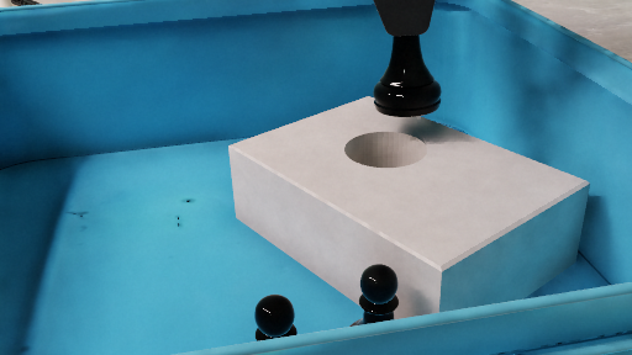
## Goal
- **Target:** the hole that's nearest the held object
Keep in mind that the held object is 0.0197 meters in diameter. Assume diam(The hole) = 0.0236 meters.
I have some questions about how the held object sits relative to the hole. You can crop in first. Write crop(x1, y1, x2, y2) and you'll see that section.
crop(290, 0, 520, 230)
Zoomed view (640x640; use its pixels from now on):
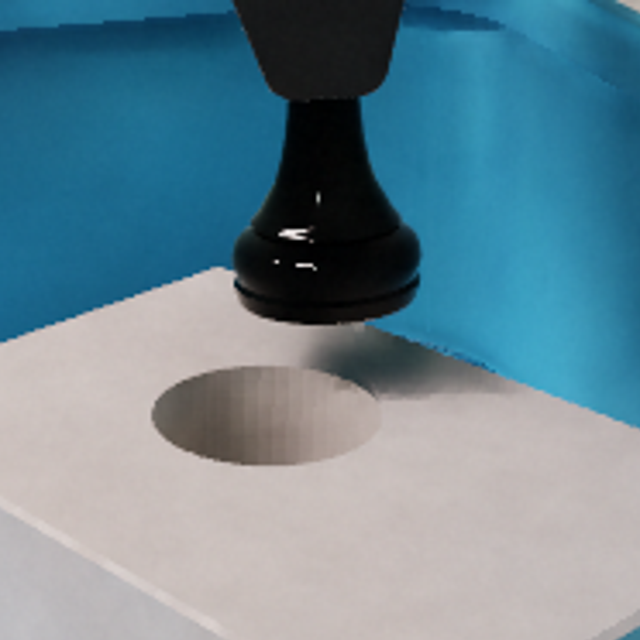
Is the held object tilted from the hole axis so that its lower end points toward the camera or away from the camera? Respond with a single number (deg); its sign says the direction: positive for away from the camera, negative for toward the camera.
-4
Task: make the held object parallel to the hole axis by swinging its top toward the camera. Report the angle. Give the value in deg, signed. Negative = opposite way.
4
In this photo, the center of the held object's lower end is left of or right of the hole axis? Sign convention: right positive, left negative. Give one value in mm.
6.0
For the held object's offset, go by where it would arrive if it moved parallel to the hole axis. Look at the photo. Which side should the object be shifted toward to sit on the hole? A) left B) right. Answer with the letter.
A
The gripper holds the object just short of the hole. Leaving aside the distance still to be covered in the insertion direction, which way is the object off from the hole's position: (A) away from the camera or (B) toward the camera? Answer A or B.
A
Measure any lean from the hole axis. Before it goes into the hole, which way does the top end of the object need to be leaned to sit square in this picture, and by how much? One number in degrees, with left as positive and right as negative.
-3°
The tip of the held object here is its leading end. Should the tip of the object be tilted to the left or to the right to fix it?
The tip should be tilted to the left.
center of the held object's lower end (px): x=326, y=297
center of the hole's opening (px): x=266, y=413
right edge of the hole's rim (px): x=382, y=415
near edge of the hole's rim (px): x=263, y=466
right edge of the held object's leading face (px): x=419, y=294
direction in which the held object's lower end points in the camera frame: [0.07, 0.91, 0.41]
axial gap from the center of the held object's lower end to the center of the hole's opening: 8.0 mm
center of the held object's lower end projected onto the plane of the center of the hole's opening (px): x=324, y=365
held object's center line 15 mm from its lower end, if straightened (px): x=331, y=161
